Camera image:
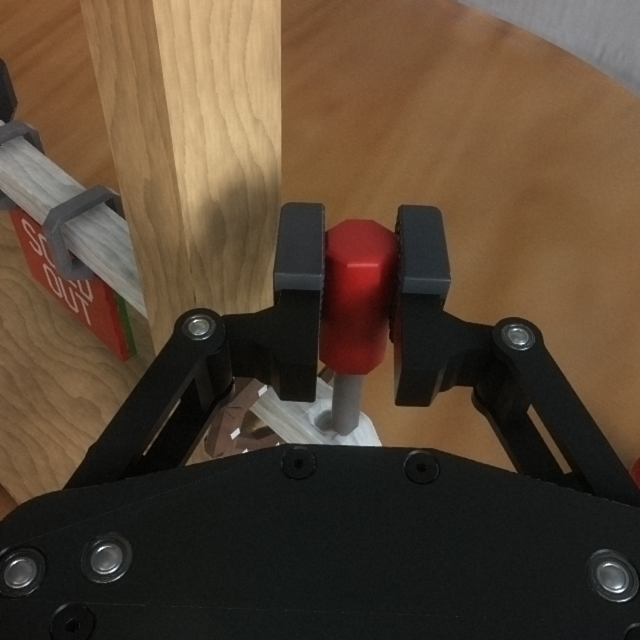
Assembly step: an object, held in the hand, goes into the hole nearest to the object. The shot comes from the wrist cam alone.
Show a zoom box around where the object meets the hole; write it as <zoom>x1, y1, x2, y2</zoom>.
<zoom>230, 330, 410, 510</zoom>
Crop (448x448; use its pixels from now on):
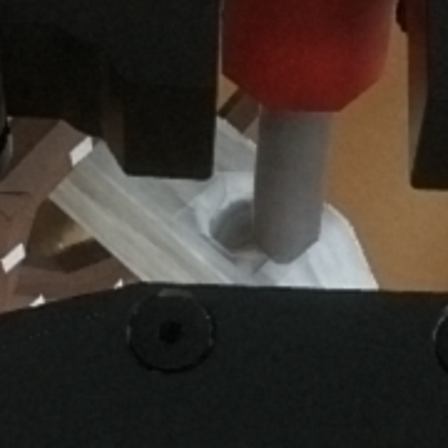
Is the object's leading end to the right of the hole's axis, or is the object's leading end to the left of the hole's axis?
Right
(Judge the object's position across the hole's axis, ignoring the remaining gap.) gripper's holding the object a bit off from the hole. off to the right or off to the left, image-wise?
to the right
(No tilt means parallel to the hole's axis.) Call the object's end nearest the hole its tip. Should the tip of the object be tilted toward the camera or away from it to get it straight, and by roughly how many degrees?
Away from the camera, 4°
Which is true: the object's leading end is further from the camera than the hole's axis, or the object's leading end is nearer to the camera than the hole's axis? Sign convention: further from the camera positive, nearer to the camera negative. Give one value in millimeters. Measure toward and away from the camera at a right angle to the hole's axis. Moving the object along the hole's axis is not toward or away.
-5
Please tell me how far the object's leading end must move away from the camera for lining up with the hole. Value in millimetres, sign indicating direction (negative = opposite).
5
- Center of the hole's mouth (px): (247, 215)
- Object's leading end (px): (282, 254)
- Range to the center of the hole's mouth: 17.6 cm
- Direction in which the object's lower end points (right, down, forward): [-0.03, 0.70, 0.71]
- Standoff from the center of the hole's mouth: 2 mm
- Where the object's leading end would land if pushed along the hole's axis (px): (280, 269)
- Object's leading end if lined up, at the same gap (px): (248, 200)
